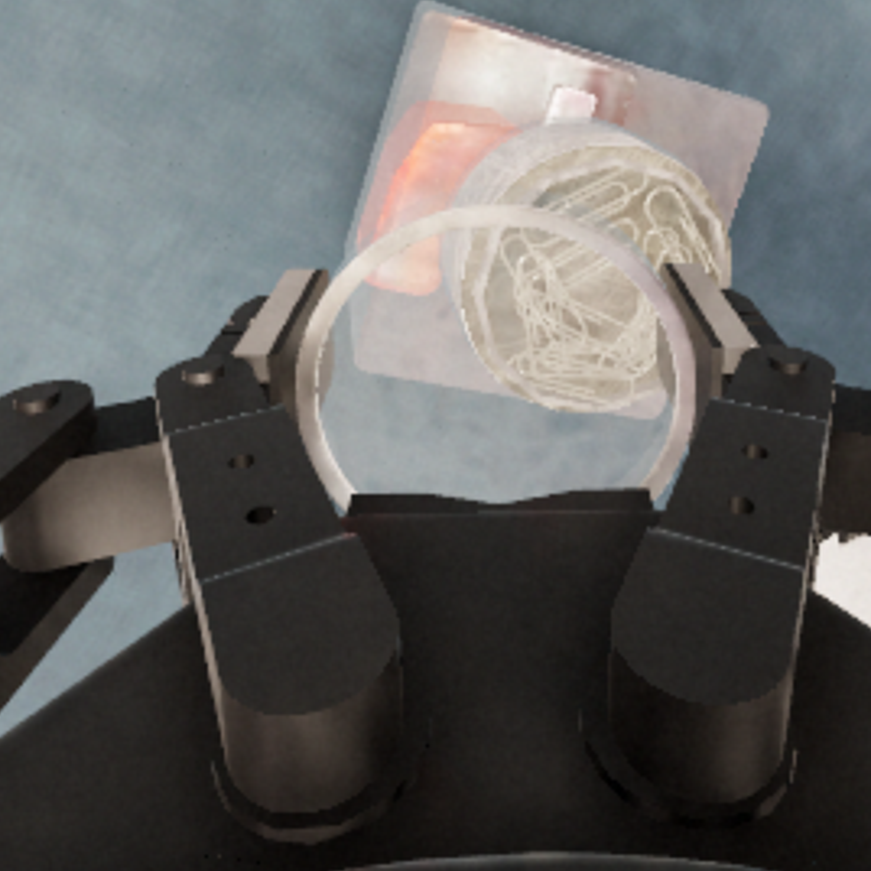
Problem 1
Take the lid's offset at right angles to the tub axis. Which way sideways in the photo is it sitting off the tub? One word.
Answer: left
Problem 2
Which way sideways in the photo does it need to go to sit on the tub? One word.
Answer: right
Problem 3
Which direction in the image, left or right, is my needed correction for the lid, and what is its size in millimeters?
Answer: Right, 28.7 mm
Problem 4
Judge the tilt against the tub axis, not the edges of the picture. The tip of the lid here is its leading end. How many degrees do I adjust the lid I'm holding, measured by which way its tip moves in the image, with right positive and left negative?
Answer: -11°
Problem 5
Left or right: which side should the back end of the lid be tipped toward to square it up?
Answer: Right
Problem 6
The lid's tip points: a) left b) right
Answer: b
